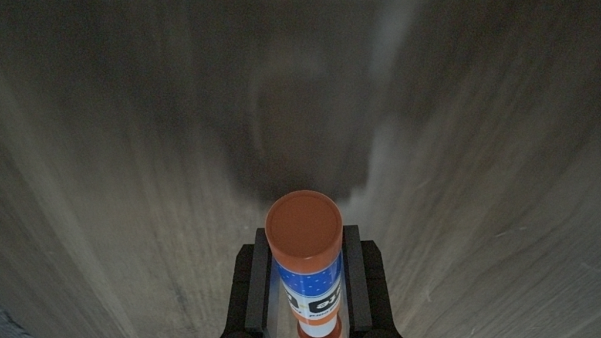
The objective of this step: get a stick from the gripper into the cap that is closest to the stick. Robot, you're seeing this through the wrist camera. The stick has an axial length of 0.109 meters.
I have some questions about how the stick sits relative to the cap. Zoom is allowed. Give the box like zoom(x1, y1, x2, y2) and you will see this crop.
zoom(260, 198, 400, 338)
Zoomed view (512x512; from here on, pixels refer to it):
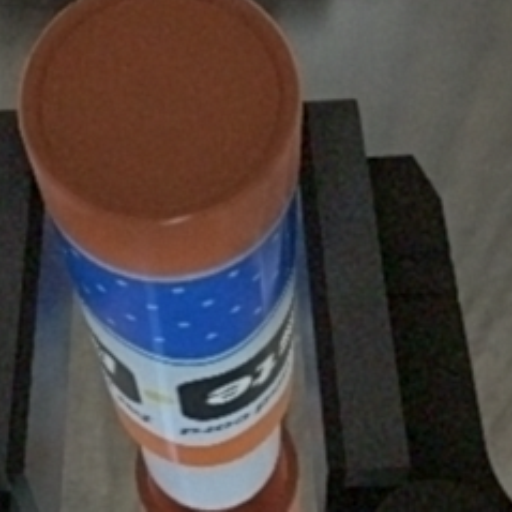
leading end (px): [210, 436]
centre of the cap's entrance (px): [216, 466]
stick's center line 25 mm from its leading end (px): [202, 386]
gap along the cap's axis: 7 mm
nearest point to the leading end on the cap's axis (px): [214, 447]
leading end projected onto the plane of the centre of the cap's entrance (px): [212, 455]
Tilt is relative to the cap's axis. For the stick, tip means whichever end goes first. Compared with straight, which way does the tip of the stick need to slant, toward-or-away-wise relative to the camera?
Toward the camera
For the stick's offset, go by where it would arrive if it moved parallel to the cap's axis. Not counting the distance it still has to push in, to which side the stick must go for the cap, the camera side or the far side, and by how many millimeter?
To the camera side, 2 mm.
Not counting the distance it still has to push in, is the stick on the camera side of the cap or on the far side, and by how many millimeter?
On the far side, 2 mm.
